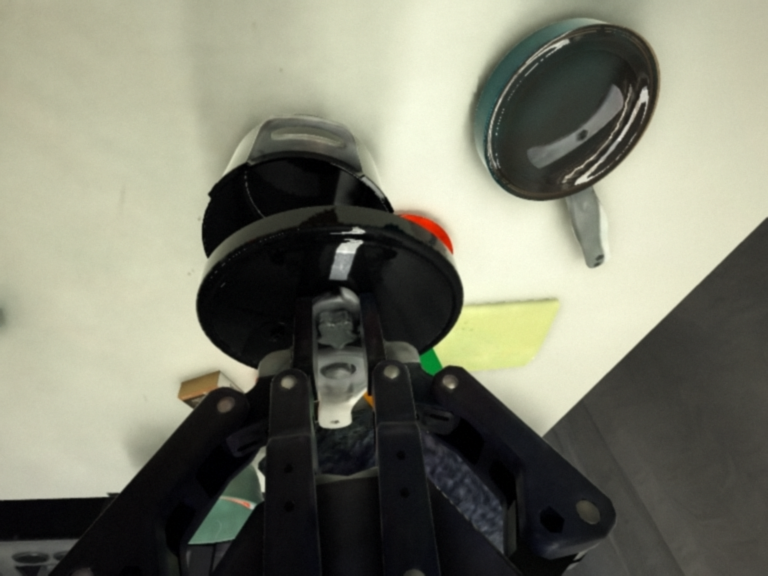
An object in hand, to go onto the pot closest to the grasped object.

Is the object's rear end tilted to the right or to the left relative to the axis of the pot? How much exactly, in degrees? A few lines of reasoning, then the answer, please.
Leading end at [335, 302]
30 mm back along its center line: [337, 356]
If it were straight, that would be at [337, 350]
The difference has a component of 0.6 px to the right
At about 2.28 px/mm, that's 0.6 / 2.28 = 0.3 mm
Its rear end leans asin(0.3 / 30) = 1° that way, so its leading end points to the left
Answer: Right, 1°

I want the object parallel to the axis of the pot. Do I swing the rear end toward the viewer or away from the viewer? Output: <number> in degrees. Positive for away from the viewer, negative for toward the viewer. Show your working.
If it were straight, the object would be seen about 44° from end-on
It's seen about 54° from end-on
Its rear end leans 54 - 44 = 10° away from the viewer, so its leading end points toward the viewer
Answer: -10

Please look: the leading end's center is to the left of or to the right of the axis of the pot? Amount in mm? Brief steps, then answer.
Leading end at [335, 302], pot at [302, 248]
Gap along the axis ≈ 54.8 mm
Pushed straight on, it lands at [332, 238]
Its miss has a component of 29.8 px to the right
Scale that way ≈ 1.7 px/mm
Offset = 29.8 / 1.7 = 17.5 mm
Answer: Right, 17.5 mm

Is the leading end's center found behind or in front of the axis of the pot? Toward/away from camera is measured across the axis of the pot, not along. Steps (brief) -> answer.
Leading end at [335, 302], pot at [302, 248]
Gap along the axis ≈ 54.8 mm
Pushed straight on, it lands at [332, 238]
Its miss has a component of 10.6 px toward the viewer
Scale that way ≈ 1.36 px/mm
Offset = 10.6 / 1.36 = 7.8 mm
Answer: In front
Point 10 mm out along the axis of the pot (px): [302, 258]
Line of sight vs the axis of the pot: 37°
